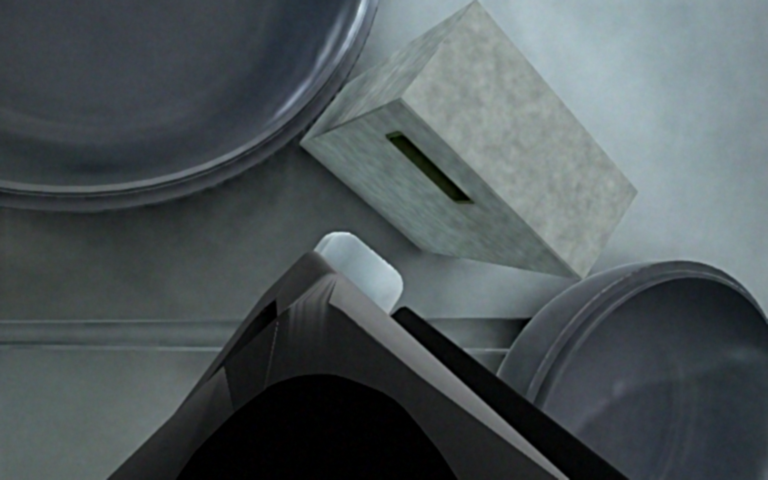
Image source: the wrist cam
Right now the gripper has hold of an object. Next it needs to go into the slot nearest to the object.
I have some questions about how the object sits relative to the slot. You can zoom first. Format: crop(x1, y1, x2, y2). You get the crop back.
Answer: crop(330, 100, 540, 310)
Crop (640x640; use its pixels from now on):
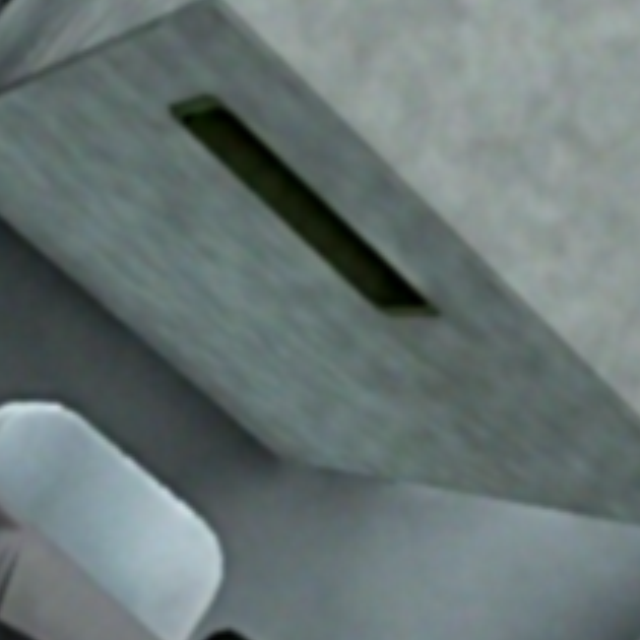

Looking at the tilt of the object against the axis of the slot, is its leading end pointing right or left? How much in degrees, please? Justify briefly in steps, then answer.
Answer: Leading end at (126, 467)
10 mm back along its center line: (43, 589)
If it were straight, that would be at (38, 587)
The difference has a component of 4.9 px right
At about 15.1 px/mm, that's 4.9 / 15.1 = 0.3 mm
Its rear end leans asin(0.3 / 10) = 2° that way, so its leading end points left
Answer: Left, 2°

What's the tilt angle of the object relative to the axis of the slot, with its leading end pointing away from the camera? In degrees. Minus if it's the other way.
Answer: +5

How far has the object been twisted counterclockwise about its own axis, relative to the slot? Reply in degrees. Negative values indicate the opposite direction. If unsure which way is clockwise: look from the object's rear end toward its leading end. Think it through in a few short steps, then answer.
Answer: Across its leading end, its midline runs from (29, 387) to (216, 542)
Matched to the slot, that would run from (29, 387) to (217, 542)
So it's rolled about 1° clockwise
Answer: -1
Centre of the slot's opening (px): (304, 212)
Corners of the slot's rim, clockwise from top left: (176, 118), (222, 104), (431, 306), (375, 306)
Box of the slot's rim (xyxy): [176, 104, 431, 306]
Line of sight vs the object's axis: 76°
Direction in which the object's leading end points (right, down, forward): [0.54, -0.80, 0.28]
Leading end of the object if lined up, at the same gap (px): (121, 464)
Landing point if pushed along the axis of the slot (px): (309, 214)
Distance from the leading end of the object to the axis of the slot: 0.5 mm
